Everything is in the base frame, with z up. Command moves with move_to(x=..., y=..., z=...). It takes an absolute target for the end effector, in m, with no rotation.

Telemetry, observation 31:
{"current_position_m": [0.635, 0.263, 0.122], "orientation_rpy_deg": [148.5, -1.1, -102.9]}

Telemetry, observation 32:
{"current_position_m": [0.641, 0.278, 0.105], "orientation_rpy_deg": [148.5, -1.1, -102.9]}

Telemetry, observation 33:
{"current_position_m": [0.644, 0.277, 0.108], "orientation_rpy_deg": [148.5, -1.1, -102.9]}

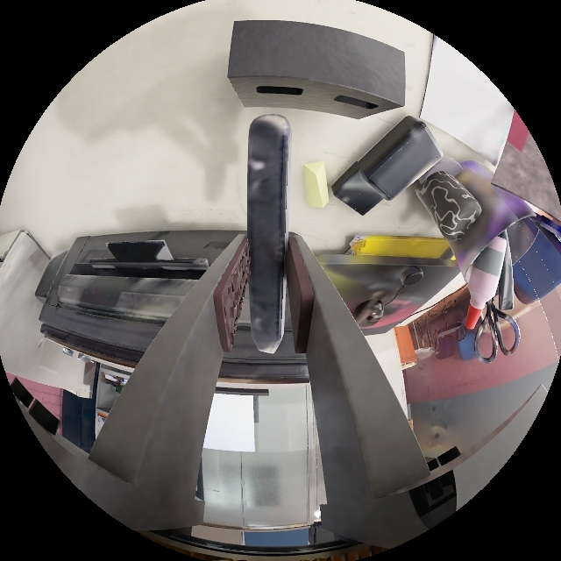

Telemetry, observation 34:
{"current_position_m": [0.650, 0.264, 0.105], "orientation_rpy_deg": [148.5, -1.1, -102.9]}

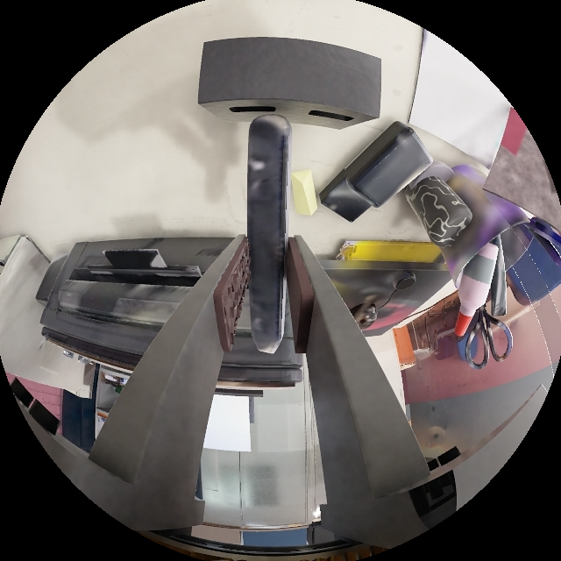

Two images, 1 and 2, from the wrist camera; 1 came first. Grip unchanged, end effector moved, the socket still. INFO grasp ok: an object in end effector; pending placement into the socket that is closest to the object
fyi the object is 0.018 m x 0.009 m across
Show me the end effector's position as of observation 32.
[0.641, 0.278, 0.105]
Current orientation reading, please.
[148.5, -1.1, -102.9]
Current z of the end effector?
0.105 m
